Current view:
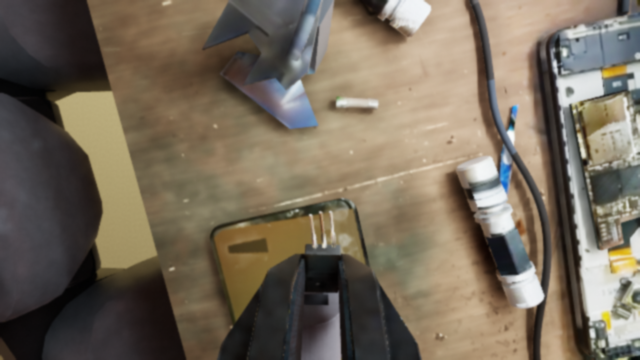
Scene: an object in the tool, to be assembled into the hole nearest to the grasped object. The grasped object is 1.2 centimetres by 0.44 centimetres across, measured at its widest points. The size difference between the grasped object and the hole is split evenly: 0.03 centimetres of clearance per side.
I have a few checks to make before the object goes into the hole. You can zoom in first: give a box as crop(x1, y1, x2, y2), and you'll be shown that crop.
crop(240, 150, 400, 310)
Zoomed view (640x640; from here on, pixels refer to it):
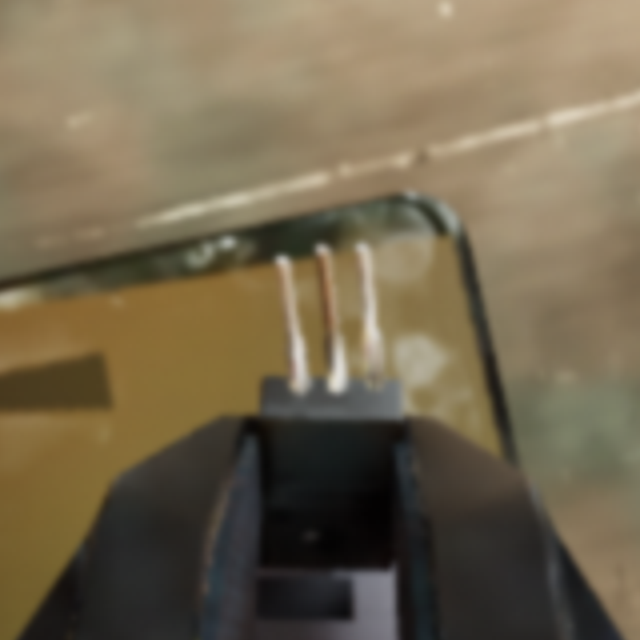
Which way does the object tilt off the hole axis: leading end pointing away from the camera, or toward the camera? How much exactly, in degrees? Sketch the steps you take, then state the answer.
If it were straight, the object would be seen about 49° from end-on
It's seen about 41° from end-on
Its back end leans 49 - 41 = 8° toward the camera, so its leading end points away from the camera
Answer: away, 8°
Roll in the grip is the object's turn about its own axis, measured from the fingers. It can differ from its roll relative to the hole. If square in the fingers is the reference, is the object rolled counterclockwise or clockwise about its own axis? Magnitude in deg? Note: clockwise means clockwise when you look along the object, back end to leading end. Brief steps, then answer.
Across its leading end, its midline runs from (250,547) to (393,550)
Square in the fingers, that would run from (250,548) to (393,549)
So it's rolled about 1° clockwise
Answer: clockwise, 1°
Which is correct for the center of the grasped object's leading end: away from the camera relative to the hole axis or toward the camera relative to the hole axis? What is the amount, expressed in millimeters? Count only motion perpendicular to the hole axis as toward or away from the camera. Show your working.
Leading end at (321,548), hole at (278,597)
Gap along the axis ≈ 5.1 mm
Pushed straight in, it lands at (320,596)
Its miss has a component of 1.7 px away from the camera
Scale that way ≈ 8.41 px/mm
Offset = 1.7 / 8.41 = 0.2 mm
Answer: away, 0.2 mm
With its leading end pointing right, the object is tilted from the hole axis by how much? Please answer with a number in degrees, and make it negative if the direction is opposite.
1
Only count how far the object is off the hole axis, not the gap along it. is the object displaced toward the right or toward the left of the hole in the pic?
toward the right
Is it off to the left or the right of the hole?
right
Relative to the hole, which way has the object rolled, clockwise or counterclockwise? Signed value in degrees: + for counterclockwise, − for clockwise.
-1
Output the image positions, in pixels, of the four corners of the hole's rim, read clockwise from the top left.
(204,575), (353,578), (354,620), (200,618)
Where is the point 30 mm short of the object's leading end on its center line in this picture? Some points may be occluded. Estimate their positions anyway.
(322,266)
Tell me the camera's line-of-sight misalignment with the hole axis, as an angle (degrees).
48°
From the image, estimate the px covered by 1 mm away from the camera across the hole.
8.4
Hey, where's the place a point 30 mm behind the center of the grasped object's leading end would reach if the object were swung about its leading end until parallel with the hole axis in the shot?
(328,231)
